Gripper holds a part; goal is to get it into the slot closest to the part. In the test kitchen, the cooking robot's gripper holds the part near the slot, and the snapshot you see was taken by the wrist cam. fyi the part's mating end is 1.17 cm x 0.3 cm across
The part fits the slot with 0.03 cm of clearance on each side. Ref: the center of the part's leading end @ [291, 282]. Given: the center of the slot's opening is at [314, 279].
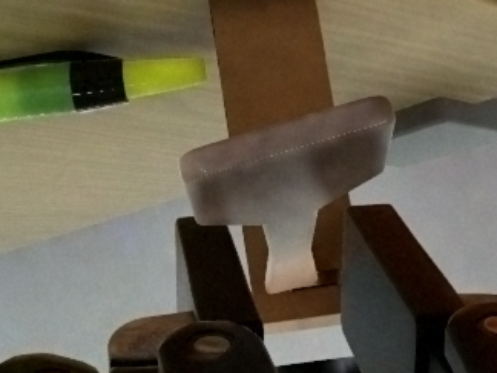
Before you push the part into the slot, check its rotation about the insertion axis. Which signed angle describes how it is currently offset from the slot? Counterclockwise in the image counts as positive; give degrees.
+8°
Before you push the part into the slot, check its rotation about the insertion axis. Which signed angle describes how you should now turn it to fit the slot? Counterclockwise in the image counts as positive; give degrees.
-8°
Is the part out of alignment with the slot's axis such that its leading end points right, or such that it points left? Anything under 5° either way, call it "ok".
ok
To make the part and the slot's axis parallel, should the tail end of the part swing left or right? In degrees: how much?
Left, 1°
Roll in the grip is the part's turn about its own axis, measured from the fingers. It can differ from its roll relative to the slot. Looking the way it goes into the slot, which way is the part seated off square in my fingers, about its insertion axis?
Counterclockwise
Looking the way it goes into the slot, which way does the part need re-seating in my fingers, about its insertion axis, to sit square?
Clockwise
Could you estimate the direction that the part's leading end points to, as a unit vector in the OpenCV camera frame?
[0.15, 0.20, 0.97]
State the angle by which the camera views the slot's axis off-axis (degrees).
6°
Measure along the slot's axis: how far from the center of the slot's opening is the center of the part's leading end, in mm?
Can't tell exactly from nearly end-on: about 0 to 14 mm. A side view would help.
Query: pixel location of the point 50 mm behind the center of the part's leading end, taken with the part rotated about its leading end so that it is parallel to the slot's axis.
[283, 254]
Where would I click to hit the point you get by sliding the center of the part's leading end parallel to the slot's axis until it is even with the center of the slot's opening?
[291, 283]
